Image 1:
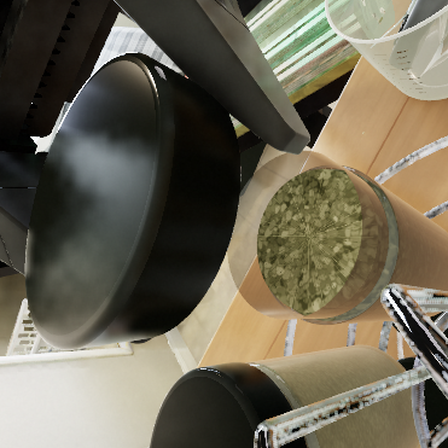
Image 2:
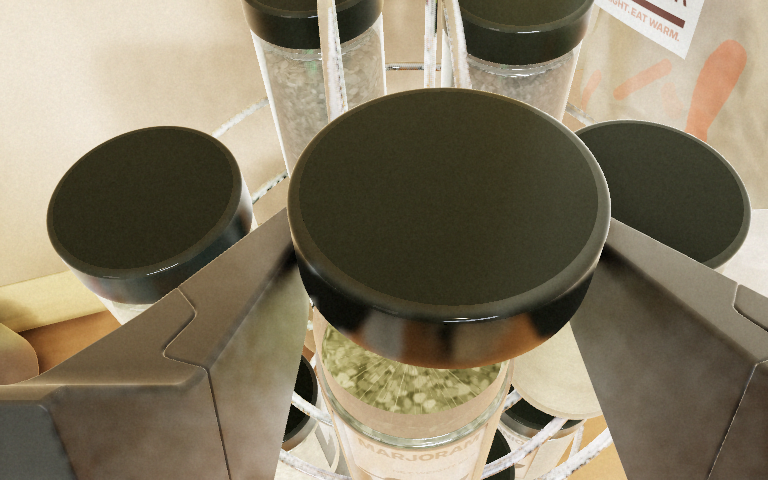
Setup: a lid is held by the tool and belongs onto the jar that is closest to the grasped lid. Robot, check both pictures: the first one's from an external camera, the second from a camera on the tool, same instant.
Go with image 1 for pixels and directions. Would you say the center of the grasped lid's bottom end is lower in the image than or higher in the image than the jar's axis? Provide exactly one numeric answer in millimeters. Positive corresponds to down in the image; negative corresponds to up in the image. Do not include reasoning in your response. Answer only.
2.2
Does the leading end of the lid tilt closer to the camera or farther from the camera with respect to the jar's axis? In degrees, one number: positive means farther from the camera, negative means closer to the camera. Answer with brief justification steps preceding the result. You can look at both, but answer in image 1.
If it were straight, the lid would be seen about 64° from end-on
It's seen about 60° from end-on
Its back end leans 64 - 60 = 4° closer to the camera, so its leading end points farther from the camera
=> 4
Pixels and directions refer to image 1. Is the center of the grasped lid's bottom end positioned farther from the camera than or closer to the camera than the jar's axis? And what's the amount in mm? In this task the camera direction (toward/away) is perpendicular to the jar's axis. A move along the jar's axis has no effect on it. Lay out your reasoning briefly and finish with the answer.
Image 1: leading end at [152, 202], jar at [308, 236]
Image 2: leading end at [442, 239], jar at [414, 339]
Let g be the gap along the axis, d the offset away from image 1's camera, and s the offset downward in image 1
s ≈ 2.2 mm
In image 1 it looks 28.6 mm out along the axis: 0.58 g + 0.81 d - 0.02 s = 28.6
In image 2 it looks 15.1 mm out along the axis: 0.43 g - 0.76 d + 0.49 s = 15.1
Solving: g = 42.0 mm, d = 5.3 mm
=> 5.3 mm farther
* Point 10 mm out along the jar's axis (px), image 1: [285, 229]
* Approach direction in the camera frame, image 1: [0.65, 0.28, 0.70]
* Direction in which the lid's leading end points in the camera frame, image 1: [0.62, 0.22, 0.75]
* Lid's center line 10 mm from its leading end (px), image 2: [445, 193]
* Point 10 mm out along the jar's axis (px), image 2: [413, 317]
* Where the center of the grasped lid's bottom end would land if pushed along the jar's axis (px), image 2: [436, 352]
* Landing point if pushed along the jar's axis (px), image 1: [291, 240]
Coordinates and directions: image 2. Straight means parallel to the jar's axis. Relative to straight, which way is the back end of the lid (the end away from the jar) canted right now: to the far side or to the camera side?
Far side
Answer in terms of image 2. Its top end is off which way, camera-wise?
Away from the camera.
